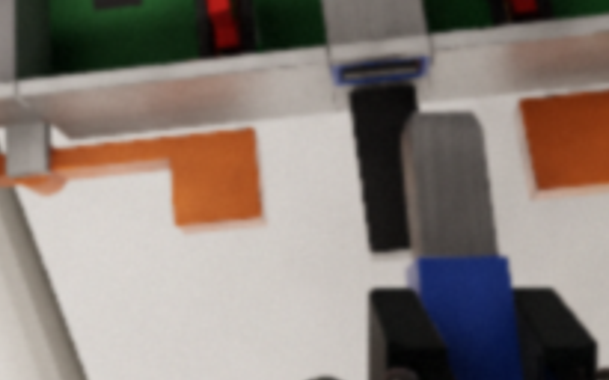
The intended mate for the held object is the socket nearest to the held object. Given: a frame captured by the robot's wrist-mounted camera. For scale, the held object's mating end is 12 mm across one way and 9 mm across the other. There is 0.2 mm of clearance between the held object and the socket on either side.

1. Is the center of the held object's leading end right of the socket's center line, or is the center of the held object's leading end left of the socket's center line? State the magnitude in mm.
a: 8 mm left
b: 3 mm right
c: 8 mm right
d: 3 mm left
c
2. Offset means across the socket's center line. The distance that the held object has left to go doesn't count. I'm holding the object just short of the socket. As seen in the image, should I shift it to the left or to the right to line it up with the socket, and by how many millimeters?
To the left, 8 mm
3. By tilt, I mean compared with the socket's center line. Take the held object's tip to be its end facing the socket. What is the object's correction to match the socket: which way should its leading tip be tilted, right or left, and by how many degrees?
Left, 3 degrees
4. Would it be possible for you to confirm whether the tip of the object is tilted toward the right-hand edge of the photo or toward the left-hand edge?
It is tilted toward the right-hand edge.
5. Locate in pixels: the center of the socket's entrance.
(381, 71)
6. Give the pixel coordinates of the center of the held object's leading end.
(438, 116)
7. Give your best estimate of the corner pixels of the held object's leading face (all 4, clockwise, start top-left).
(410, 110), (477, 109), (466, 122), (402, 122)
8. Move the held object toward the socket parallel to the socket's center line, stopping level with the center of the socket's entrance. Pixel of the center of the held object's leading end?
(430, 62)
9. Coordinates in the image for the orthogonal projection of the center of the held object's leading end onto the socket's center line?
(388, 124)
